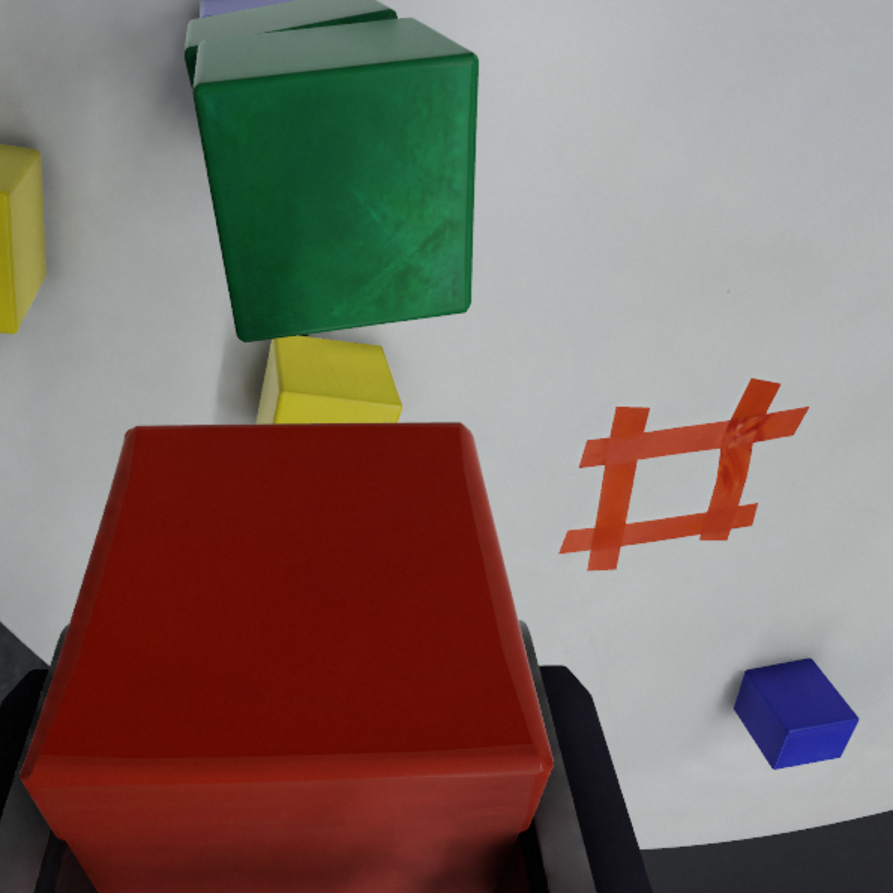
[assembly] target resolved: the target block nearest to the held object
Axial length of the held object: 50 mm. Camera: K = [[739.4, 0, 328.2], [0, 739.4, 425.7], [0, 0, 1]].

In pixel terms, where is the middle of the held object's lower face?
(303, 533)
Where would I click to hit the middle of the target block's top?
(347, 213)
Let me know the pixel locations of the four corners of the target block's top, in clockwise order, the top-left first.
(190, 85), (481, 51), (472, 315), (237, 347)
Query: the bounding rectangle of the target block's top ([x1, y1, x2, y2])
[190, 51, 481, 347]
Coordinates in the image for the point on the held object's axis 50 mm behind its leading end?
(296, 872)
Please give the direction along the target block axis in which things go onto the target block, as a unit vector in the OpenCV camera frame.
[-0.12, -0.58, 0.81]
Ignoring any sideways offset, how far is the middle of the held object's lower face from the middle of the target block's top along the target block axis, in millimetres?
46 mm
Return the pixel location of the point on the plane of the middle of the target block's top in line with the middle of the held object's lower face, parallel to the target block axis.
(283, 385)
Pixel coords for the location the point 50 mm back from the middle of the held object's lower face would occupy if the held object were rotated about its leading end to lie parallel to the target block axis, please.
(347, 850)
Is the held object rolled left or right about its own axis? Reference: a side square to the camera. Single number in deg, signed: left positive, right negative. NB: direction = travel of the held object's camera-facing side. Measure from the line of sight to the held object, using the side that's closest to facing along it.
2.4
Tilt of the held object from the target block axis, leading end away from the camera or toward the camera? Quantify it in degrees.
toward, 4.0°
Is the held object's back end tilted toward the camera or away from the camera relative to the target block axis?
away
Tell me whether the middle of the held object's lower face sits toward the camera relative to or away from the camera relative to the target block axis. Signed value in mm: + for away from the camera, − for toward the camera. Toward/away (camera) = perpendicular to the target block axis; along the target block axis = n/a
33
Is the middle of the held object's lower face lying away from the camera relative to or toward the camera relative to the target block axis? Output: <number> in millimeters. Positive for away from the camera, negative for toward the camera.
33
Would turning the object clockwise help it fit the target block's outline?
No.
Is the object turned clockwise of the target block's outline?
Yes.
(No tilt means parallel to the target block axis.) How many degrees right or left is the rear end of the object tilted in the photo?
7.4° left.
